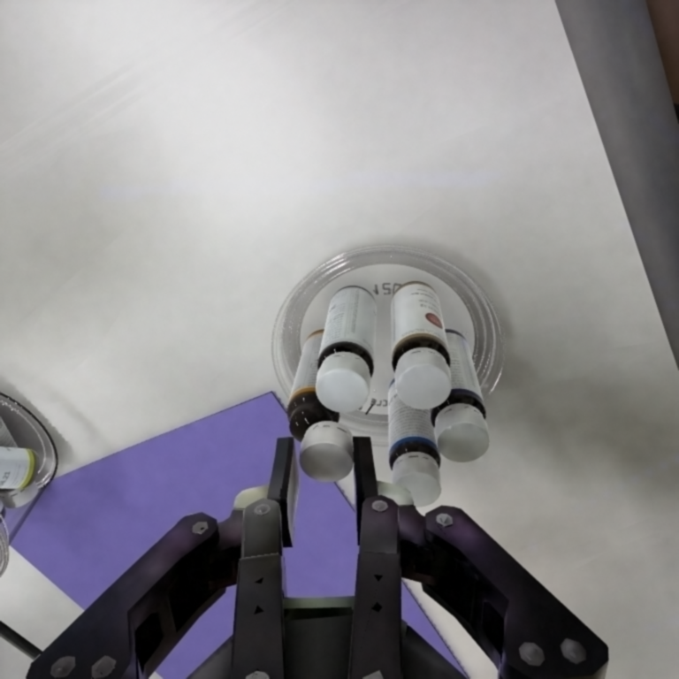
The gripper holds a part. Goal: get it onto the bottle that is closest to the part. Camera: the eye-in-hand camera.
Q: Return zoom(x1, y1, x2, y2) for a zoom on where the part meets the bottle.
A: zoom(270, 380, 390, 500)
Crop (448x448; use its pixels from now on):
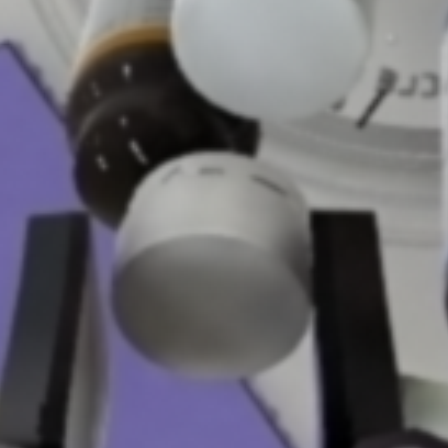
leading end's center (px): (220, 223)
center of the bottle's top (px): (151, 180)
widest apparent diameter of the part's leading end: 186 px
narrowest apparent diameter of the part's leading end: 140 px
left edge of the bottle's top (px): (73, 167)
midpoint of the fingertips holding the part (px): (212, 287)
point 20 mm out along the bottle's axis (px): (127, 301)
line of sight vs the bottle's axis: 40°
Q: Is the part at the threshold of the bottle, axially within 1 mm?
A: no
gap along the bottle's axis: 0.9 cm
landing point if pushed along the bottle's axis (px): (228, 173)
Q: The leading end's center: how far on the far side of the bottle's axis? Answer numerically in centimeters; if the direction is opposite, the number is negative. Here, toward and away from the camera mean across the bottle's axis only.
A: -0.3
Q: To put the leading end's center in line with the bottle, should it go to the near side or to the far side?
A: far side
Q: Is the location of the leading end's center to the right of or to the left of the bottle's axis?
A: right
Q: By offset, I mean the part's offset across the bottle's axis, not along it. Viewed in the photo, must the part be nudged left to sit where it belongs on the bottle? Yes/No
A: Yes
